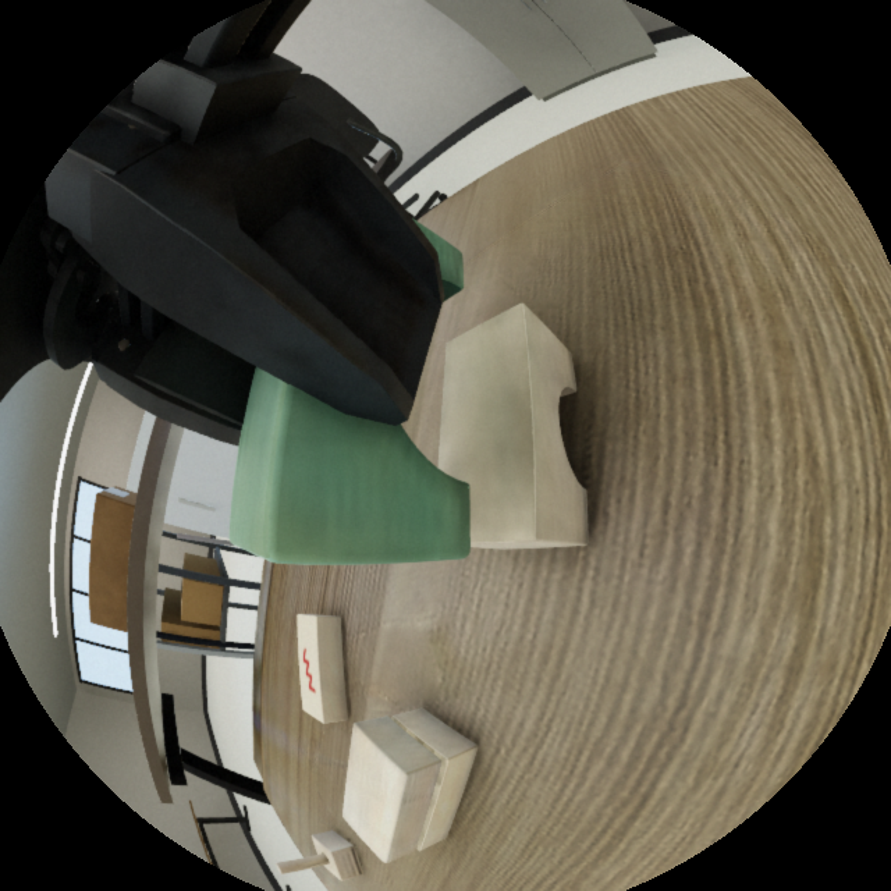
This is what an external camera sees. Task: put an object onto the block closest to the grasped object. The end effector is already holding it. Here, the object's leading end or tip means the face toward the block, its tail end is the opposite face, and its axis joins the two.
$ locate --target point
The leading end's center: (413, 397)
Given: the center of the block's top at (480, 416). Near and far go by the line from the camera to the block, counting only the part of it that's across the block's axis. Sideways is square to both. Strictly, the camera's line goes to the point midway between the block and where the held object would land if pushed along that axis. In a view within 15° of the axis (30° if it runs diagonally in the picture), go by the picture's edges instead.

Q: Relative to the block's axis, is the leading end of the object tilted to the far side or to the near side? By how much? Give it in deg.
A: Far side, 2°
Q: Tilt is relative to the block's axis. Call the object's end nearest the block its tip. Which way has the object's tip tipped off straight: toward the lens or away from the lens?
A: Away from the lens, by 2°.
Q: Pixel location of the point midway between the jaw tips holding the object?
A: (354, 382)
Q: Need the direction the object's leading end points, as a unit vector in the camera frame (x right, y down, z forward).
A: [0.72, 0.20, 0.67]
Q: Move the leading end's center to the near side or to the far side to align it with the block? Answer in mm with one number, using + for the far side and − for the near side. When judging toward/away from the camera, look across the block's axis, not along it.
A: 3.1
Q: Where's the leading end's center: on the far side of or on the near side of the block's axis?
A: Near side
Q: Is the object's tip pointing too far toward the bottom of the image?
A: No
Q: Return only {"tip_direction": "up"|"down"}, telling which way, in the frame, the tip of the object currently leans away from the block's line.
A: {"tip_direction": "up"}
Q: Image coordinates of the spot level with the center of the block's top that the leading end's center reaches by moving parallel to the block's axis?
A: (482, 431)
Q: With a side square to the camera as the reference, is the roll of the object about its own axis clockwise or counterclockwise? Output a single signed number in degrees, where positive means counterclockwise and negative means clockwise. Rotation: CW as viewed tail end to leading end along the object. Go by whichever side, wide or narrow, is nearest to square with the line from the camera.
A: 30
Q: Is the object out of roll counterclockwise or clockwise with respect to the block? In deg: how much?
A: 0°
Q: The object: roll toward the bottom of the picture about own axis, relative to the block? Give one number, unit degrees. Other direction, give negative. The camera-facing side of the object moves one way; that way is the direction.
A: 0
